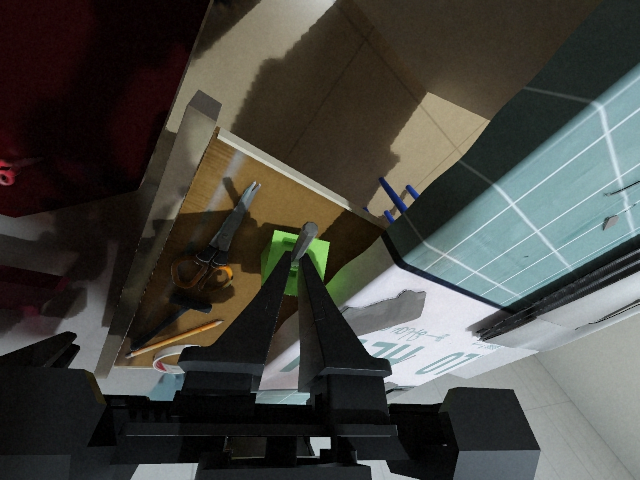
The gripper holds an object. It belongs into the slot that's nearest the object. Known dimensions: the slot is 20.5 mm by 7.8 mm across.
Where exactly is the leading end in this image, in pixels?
x=290, y=266
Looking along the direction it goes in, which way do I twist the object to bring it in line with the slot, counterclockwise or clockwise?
Twist it 10° clockwise.
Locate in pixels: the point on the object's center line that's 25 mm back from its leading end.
x=294, y=259
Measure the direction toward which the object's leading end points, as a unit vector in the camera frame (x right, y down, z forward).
[-0.22, 0.29, 0.93]
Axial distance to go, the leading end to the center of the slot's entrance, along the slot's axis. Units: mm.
Unclear from nearly end-on: about 16 to 38 mm. A look from the side would help.
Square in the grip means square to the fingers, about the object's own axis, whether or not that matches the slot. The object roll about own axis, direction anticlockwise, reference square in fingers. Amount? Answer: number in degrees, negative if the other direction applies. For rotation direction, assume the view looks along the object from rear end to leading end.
6
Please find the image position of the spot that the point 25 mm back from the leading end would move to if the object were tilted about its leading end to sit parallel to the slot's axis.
x=293, y=262
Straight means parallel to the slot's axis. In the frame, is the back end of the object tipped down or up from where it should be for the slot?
up
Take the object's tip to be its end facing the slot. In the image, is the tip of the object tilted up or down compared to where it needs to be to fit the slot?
down
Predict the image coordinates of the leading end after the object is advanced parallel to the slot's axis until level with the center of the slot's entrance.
x=287, y=271
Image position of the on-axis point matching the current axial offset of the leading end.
x=290, y=267
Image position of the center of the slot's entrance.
x=286, y=271
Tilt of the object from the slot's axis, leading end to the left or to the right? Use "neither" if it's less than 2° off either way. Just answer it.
neither
